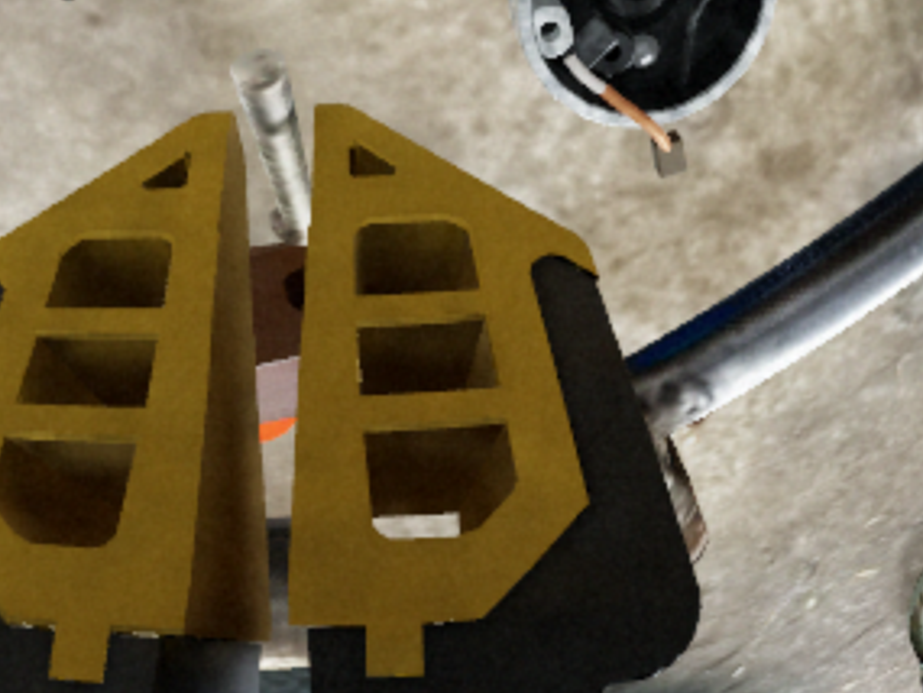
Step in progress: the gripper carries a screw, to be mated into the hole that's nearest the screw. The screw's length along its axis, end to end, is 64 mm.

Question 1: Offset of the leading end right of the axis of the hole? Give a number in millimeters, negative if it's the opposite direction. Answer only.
+0.1
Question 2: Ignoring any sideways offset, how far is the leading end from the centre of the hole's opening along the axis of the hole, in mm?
29.6 mm
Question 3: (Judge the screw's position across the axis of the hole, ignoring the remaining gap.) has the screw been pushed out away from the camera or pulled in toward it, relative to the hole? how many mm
pulled in toward the camera, 2.1 mm
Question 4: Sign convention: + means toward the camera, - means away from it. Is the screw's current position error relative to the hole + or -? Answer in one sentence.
The error is +.
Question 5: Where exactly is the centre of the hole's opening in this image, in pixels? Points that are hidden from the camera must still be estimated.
(317, 287)
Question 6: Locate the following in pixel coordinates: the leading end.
(301, 223)
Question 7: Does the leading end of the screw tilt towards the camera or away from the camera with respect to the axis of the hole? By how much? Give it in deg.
away, 15.1 degrees
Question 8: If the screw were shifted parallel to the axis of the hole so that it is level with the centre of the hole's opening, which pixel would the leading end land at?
(320, 297)
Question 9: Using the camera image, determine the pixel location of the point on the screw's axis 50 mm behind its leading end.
(272, 117)
